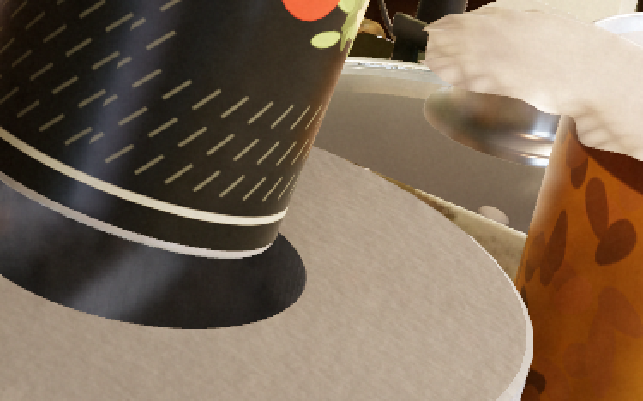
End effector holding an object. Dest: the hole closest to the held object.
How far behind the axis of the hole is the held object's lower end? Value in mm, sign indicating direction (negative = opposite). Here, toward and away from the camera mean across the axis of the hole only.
1

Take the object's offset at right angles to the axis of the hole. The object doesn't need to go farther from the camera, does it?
No, it doesn't.

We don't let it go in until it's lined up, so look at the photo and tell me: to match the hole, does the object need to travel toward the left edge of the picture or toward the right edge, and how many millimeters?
Toward the right edge, 4 mm

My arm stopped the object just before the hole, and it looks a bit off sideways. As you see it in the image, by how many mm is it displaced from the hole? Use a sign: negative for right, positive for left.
+4 mm

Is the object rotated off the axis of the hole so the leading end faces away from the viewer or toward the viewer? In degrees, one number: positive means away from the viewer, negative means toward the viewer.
-7

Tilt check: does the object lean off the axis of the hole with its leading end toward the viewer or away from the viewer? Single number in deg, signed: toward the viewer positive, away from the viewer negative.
7

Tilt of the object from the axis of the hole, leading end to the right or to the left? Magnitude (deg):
Left, 9°

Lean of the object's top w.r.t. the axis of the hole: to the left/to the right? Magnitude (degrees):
Right, 9°

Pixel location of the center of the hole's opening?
(135, 242)

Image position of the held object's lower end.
(116, 182)

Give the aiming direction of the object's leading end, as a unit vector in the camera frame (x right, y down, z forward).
[-0.38, 0.88, 0.27]

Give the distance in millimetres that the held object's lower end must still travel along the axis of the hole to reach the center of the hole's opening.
7 mm

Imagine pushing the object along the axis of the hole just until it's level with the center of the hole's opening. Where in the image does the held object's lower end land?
(107, 232)

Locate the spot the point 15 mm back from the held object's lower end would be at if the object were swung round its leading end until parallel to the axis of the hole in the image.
(139, 65)
